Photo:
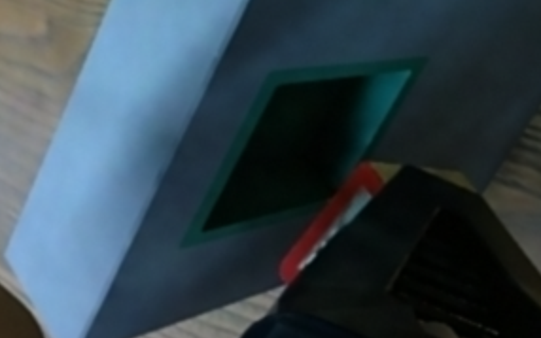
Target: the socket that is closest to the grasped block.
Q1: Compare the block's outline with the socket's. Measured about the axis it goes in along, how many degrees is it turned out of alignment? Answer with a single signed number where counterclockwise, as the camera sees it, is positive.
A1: -10 degrees
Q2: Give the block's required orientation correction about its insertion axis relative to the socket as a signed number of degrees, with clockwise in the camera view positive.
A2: -10°
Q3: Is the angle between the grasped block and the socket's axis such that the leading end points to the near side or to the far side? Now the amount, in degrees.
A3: 6° to the far side
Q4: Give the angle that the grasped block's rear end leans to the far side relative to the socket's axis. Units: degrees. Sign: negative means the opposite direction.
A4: -6
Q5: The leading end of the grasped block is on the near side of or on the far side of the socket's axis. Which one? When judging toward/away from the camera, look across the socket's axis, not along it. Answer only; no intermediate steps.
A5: far side
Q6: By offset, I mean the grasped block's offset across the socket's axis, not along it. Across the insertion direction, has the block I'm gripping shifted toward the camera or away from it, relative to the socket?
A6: It has shifted away from the camera.
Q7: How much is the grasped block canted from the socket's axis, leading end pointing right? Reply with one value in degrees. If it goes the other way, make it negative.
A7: +6
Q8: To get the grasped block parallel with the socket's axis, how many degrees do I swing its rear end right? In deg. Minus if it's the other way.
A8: +6
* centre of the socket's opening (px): (311,147)
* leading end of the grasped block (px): (371,215)
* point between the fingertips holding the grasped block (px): (402,238)
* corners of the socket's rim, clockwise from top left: (277,84), (412,70), (338,196), (199,232)
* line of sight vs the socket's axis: 62°
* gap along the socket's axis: 12.1 mm
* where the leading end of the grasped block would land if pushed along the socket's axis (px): (336,174)
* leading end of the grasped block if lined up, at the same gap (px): (348,190)
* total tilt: 8°
